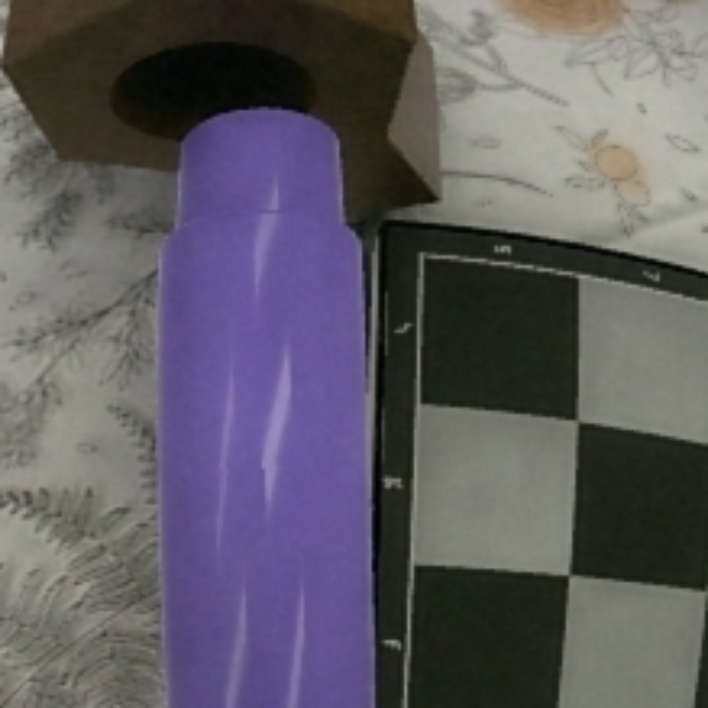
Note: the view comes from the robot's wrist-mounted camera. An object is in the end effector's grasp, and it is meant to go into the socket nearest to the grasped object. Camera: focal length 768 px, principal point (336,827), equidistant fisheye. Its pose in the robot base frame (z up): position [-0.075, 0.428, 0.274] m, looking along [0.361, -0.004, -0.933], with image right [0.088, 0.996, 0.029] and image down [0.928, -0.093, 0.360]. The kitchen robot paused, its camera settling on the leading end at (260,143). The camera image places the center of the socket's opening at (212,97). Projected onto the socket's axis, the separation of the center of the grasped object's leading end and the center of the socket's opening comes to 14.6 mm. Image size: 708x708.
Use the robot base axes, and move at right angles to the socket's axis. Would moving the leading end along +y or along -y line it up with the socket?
-y

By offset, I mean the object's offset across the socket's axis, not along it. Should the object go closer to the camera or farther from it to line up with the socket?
Farther

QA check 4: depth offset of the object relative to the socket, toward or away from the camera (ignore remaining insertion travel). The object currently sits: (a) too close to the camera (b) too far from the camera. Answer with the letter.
a

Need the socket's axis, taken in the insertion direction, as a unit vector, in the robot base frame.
[-1.00, 0.07, 0.00]

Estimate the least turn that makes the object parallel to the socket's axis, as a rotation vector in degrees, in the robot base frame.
[0, 1, 0]

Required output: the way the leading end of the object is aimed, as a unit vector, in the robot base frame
[-1.00, 0.07, -0.01]

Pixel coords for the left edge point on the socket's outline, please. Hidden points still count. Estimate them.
(109,104)

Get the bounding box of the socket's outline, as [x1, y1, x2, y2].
[109, 42, 317, 142]

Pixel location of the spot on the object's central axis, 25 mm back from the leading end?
(260,273)

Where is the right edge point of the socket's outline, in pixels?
(316,97)

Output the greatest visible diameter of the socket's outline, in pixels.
208

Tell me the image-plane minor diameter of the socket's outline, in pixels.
99

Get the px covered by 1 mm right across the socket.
5.9

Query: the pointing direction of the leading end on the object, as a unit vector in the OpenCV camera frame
[-0.02, -0.94, -0.35]

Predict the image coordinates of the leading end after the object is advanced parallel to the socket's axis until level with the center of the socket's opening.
(260,76)
